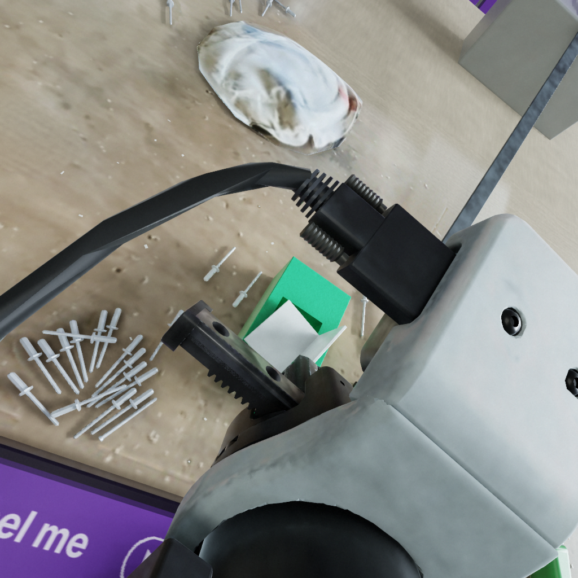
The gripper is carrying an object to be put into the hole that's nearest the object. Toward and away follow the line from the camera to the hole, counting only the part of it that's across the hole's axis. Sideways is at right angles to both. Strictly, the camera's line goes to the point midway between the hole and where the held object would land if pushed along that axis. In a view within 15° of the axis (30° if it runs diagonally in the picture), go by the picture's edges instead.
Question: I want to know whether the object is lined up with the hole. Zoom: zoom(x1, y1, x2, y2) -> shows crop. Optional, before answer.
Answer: zoom(230, 260, 370, 400)
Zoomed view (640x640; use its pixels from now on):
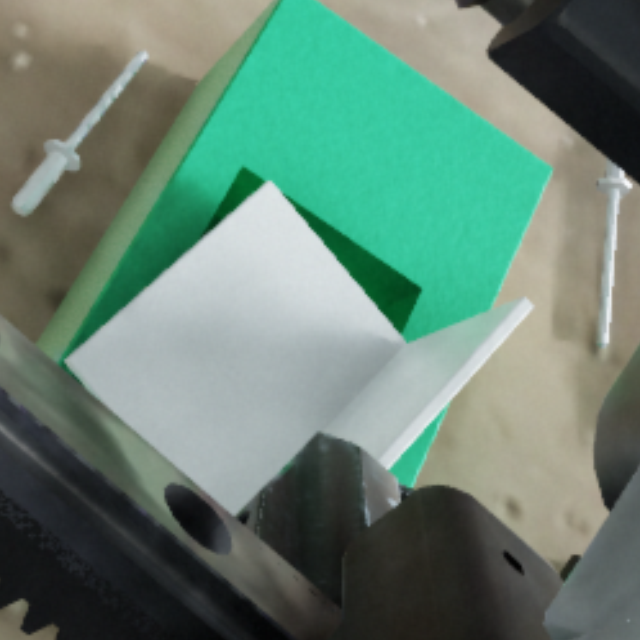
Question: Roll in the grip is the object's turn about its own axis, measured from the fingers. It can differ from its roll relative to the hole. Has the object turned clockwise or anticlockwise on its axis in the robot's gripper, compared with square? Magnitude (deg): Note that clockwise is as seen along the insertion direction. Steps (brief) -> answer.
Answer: Across its leading end, its midline runs from (169, 267) to (321, 448)
Square in the fingers, that would run from (156, 280) to (333, 434)
So it's rolled about 10° clockwise
So: Clockwise, 10°
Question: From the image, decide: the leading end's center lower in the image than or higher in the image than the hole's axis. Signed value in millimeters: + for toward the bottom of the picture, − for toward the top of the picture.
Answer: 0.1
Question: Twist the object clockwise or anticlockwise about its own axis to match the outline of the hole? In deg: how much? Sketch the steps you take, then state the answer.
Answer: Across its leading end, its midline runs from (169, 267) to (321, 448)
Matched to the hole, that would run from (148, 292) to (340, 422)
So it's rolled about 17° clockwise
So: Anticlockwise, 17°
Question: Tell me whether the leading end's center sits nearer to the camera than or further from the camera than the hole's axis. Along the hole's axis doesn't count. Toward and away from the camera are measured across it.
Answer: Nearer
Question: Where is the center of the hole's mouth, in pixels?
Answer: (273, 341)
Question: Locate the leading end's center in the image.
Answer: (245, 358)
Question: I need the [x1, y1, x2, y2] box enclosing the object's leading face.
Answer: [62, 182, 409, 552]
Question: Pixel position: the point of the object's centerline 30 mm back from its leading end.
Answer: (337, 313)
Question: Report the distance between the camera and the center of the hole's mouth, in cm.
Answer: 21.4 cm
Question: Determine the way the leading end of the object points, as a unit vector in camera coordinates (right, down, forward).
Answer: [-0.40, 0.32, 0.86]
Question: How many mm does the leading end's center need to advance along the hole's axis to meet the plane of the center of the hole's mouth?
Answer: 4.2 mm
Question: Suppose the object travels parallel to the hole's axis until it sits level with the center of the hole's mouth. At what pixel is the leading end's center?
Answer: (235, 363)
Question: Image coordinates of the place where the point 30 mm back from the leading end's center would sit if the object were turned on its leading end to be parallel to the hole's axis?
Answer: (331, 310)
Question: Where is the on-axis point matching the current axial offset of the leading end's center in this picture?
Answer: (284, 335)
